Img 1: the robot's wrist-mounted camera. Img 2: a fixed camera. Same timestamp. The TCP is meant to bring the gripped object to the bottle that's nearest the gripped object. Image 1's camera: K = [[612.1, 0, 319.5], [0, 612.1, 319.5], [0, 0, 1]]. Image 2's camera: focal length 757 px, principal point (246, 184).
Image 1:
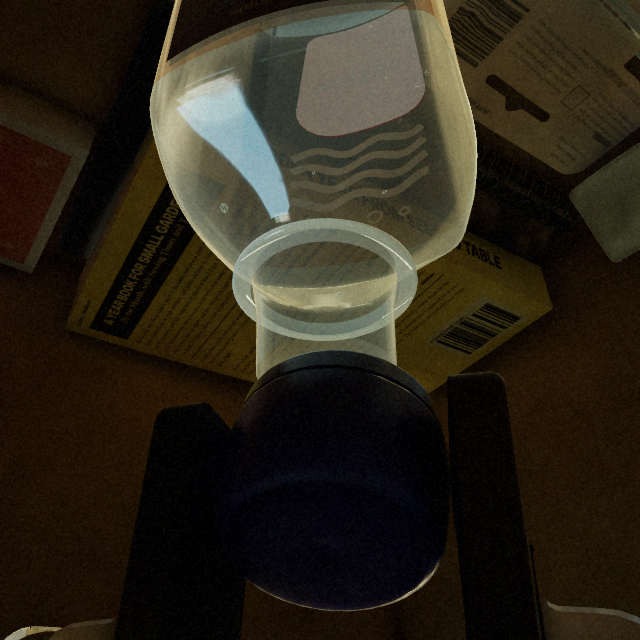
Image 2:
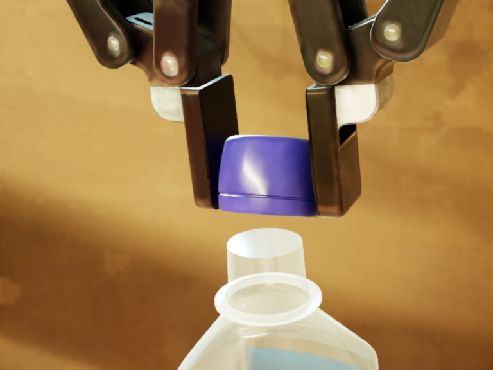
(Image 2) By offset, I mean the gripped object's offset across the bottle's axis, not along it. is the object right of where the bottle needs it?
yes
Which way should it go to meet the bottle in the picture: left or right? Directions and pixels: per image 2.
Left
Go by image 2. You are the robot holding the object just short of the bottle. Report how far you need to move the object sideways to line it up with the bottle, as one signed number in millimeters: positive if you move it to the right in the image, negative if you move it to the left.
-1.9 mm
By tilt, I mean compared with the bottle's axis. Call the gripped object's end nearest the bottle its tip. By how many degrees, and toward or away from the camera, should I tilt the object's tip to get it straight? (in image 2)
19.6 degrees, away from the camera.
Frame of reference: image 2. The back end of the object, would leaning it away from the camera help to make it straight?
No
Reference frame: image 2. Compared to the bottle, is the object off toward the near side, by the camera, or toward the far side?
Toward the near side, 0.8 mm.
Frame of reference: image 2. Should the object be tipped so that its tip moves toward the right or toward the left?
Its tip should move toward the right.
